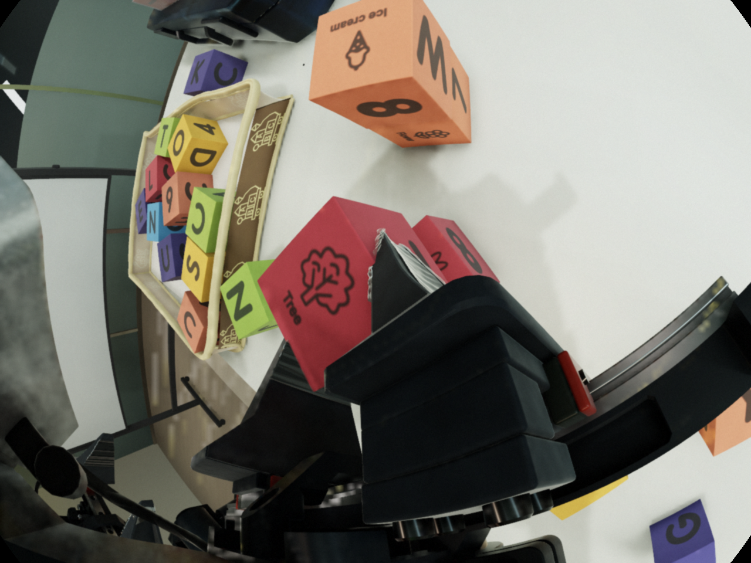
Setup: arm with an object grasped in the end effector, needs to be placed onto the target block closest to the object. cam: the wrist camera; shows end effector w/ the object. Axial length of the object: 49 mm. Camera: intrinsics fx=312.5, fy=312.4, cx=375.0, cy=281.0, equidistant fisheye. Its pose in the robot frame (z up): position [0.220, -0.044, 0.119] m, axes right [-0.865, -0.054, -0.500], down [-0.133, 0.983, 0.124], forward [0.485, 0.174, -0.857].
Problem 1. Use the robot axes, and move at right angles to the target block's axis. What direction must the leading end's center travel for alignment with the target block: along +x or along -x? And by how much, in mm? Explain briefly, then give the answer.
Move toward the bottom of the picture ≈ 2.3 mm, along [-0.42, 0.91, 0.00]
Move to the far side ≈ -6.4 mm, along [0.91, 0.42, 0.00]
x: 2.3 × -0.42 + -6.4 × 0.91 = -6.8 mm
Answer: 6.8 mm -x
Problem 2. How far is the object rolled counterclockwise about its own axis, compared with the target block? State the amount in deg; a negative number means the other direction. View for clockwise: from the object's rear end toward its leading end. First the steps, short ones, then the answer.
Across its leading end, its midline runs from [364, 245] to [418, 333]
Matched to the target block, that would run from [362, 246] to [420, 332]
So it's rolled about 2° clockwise
Answer: -2
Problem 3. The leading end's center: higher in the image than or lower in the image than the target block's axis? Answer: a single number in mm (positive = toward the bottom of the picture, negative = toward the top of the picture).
-2.3
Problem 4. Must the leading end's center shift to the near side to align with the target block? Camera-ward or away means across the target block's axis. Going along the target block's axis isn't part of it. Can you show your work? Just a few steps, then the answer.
Leading end at [390, 288], target block at [420, 283]
Gap along the axis ≈ 19.3 mm
Pushed straight on, it lands at [407, 282]
Its miss has a component of 11.3 px to the far side
Scale that way ≈ 1.78 px/mm
Offset = 11.3 / 1.78 = 6.3 mm
Answer: yes
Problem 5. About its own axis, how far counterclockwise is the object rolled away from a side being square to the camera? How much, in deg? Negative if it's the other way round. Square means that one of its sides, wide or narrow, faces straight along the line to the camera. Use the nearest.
24
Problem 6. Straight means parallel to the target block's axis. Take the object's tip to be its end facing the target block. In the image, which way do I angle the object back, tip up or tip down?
Tip up
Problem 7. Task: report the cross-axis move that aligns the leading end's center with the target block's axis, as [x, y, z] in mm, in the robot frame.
[-6.7, -0.5, 0.0]
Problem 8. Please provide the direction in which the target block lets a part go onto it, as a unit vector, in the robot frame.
[0.00, 0.00, -1.00]
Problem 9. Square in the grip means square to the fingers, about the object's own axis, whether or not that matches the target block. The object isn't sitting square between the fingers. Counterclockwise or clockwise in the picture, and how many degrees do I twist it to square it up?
Counterclockwise, 2°
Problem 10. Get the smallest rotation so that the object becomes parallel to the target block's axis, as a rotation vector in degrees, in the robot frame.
[-3, -1, 0]
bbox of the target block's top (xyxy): [361, 213, 488, 347]
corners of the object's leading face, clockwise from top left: [332, 274], [401, 212], [463, 305], [380, 357]
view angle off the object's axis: 29°
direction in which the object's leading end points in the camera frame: [0.51, -0.07, 0.85]
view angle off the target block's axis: 23°
